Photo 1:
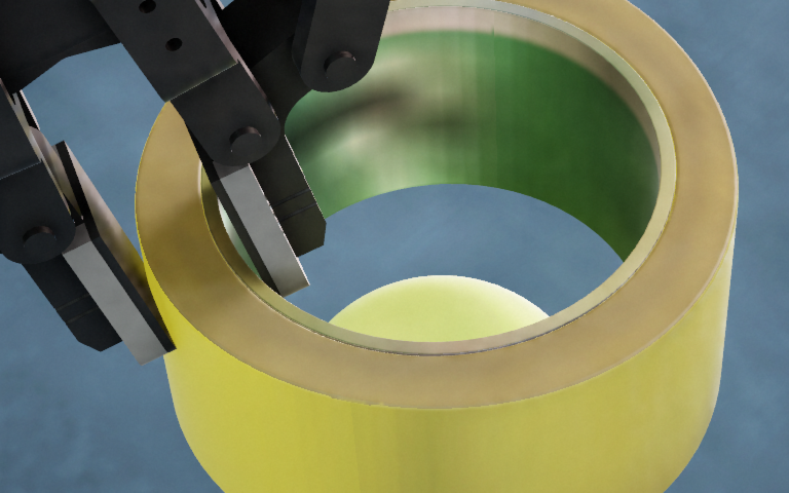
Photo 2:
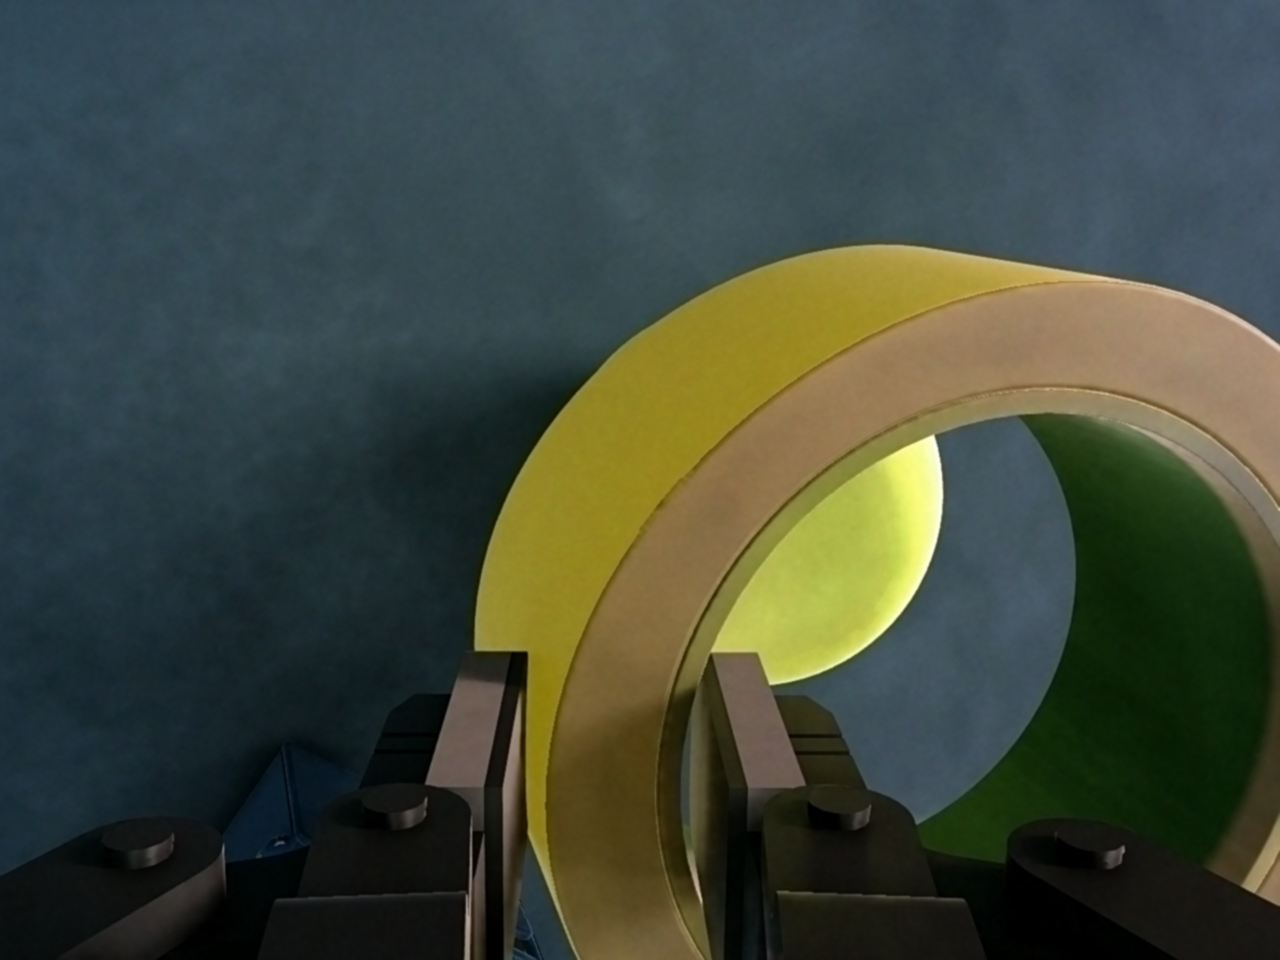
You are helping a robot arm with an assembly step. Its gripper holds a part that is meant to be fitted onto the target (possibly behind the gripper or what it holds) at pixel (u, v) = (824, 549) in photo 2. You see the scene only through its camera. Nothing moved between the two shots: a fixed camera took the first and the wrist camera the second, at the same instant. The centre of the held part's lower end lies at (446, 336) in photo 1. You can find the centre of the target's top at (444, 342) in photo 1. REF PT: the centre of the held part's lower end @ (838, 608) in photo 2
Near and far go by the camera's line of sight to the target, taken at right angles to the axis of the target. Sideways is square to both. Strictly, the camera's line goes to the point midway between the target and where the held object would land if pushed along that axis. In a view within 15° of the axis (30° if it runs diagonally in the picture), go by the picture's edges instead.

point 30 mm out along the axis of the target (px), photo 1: (446, 244)
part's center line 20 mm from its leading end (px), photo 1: (442, 269)
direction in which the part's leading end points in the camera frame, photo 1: [0.05, 0.63, 0.77]
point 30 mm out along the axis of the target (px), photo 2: (921, 618)
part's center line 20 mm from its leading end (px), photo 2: (898, 656)
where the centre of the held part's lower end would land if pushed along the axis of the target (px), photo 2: (810, 585)
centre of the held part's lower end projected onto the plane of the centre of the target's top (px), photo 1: (445, 367)
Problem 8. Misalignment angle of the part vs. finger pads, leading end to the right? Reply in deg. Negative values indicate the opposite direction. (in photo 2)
-13.1
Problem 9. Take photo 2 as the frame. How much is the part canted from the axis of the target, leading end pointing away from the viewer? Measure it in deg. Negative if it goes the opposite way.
2.8
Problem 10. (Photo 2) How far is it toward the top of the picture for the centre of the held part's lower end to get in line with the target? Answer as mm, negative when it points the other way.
6
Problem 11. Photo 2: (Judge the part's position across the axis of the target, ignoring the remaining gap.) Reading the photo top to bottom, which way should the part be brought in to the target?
Toward the top
